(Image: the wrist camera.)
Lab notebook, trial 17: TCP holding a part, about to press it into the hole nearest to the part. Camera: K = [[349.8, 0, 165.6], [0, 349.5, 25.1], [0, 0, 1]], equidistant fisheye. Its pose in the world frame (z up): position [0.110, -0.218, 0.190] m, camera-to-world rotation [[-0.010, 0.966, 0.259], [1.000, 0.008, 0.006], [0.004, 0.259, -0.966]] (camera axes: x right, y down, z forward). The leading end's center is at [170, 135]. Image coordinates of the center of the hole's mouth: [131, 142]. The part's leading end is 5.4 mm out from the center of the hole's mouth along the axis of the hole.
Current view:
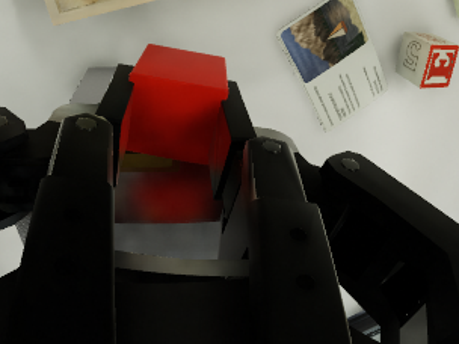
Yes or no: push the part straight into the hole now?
No. Swing the part's rear end 10.0 deg to the left, pivoting on its leading end. Roll it 7.4 deg anticlockwise, as seen from its rear end. Shift the part 14.6 mm to the left and 4.7 mm further from the camera. Then push it straight in.
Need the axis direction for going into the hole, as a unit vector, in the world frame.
[1.00, 0.04, 0.00]
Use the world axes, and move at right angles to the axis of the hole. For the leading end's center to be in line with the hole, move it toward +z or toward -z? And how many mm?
-z, 3.8 mm
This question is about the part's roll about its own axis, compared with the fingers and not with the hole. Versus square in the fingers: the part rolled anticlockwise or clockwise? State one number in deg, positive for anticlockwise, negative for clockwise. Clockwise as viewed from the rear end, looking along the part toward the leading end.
-5.9
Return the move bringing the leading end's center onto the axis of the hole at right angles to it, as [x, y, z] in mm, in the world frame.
[0.5, -14.9, -3.8]
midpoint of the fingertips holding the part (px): [172, 99]
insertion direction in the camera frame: [0.03, 0.97, 0.26]
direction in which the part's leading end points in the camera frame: [-0.15, 0.95, 0.26]
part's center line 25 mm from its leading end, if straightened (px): [168, 72]
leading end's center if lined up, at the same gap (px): [130, 130]
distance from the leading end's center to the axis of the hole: 15.3 mm
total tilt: 10.0 deg
